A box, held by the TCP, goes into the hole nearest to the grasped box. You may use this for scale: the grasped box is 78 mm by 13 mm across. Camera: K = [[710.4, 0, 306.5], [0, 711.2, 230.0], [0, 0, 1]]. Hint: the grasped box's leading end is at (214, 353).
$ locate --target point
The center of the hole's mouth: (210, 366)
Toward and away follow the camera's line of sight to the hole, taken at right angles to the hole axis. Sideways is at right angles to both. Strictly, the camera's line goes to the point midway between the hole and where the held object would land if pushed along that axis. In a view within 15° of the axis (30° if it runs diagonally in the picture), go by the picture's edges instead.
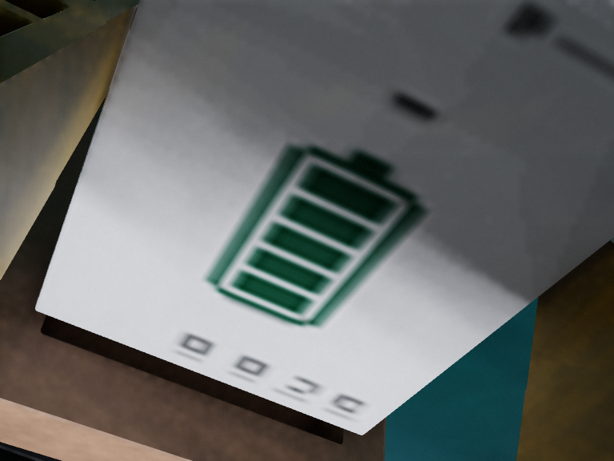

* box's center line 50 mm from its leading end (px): (311, 221)
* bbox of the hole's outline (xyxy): [39, 276, 346, 445]
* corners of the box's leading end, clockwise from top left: (57, 264), (367, 388), (362, 437), (33, 311)
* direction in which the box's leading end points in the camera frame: [-0.44, 0.58, 0.69]
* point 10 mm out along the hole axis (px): (230, 351)
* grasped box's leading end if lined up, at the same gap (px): (231, 350)
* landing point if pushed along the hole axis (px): (193, 369)
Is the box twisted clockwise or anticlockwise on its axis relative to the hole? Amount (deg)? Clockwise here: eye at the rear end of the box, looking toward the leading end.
clockwise, 5 deg
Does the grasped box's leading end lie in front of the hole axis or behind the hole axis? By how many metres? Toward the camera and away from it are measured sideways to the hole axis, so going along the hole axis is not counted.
in front, 0.0044 m
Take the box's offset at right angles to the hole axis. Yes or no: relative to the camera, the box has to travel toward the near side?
No
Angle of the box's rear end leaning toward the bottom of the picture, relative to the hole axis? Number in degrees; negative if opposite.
-9
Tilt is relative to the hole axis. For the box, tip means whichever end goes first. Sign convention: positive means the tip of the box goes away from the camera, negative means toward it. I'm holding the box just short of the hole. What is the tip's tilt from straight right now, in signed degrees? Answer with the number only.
2
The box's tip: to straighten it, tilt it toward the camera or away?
Toward, by 2°.
